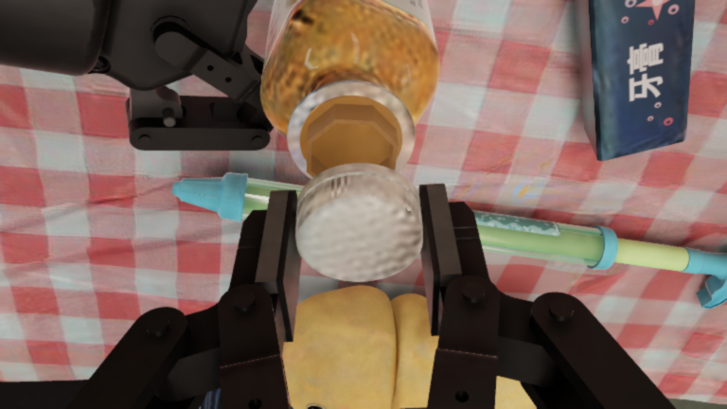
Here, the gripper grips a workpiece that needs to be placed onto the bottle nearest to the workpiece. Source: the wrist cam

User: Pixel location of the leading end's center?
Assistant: (359, 208)
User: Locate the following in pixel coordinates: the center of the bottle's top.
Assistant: (351, 158)
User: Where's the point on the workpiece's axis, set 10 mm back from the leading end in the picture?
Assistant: (359, 234)
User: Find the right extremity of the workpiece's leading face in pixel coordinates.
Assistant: (421, 207)
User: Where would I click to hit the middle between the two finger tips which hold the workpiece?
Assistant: (359, 225)
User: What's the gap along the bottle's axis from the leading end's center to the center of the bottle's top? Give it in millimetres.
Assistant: 24 mm
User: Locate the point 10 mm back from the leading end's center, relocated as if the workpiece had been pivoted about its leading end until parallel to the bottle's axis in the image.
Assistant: (360, 231)
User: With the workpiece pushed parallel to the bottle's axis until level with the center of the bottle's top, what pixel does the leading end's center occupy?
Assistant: (356, 160)
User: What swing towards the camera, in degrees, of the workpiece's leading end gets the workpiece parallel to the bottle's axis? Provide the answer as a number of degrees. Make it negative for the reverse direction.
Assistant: -6.6
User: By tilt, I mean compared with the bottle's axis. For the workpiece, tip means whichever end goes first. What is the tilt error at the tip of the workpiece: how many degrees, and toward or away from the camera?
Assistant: 6.6° toward the camera
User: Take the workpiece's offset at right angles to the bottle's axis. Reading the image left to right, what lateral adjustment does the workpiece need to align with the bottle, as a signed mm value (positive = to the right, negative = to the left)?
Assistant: -2 mm
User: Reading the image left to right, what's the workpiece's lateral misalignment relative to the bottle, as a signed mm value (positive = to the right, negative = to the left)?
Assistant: +2 mm
